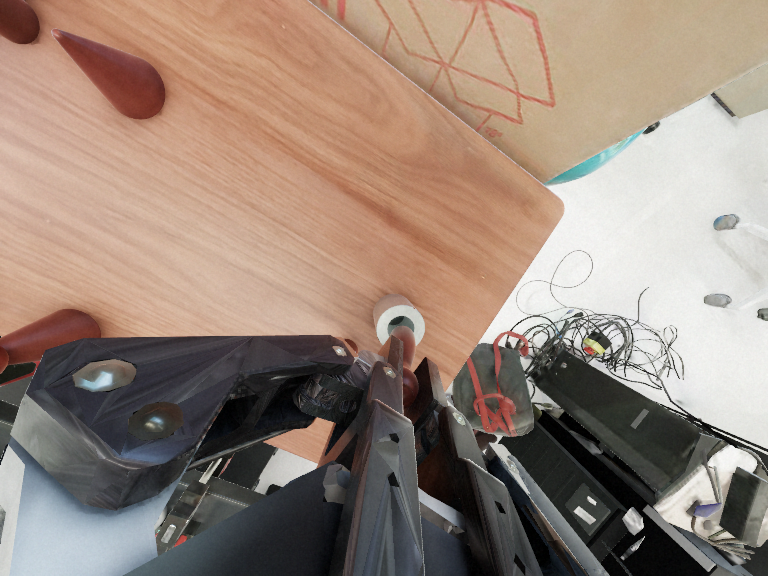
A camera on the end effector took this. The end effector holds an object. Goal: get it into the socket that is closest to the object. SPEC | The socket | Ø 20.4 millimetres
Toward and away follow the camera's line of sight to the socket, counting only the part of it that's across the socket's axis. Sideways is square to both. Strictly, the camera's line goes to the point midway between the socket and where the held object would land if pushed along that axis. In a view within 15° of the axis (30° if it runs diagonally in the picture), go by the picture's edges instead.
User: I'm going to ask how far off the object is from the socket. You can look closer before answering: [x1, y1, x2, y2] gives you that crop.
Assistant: [350, 300, 450, 400]
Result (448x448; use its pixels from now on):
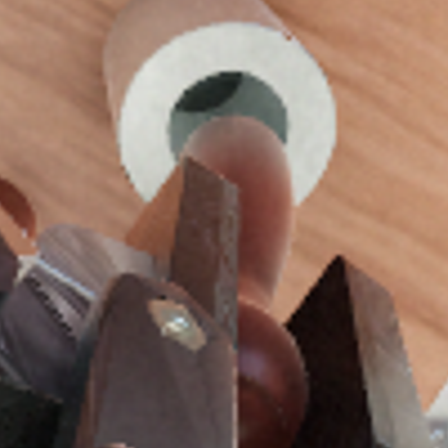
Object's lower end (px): (234, 165)
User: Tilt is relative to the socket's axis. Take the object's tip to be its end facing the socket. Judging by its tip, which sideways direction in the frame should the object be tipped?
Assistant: Left
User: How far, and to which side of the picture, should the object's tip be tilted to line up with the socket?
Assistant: 9.8° to the left
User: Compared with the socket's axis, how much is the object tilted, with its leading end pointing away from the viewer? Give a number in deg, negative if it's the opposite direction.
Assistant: +5.9
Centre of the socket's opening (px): (228, 130)
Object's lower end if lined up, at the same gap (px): (231, 136)
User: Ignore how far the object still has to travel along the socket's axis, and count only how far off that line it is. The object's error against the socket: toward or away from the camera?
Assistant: Away
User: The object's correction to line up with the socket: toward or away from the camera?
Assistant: Toward
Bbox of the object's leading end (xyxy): [179, 113, 288, 217]
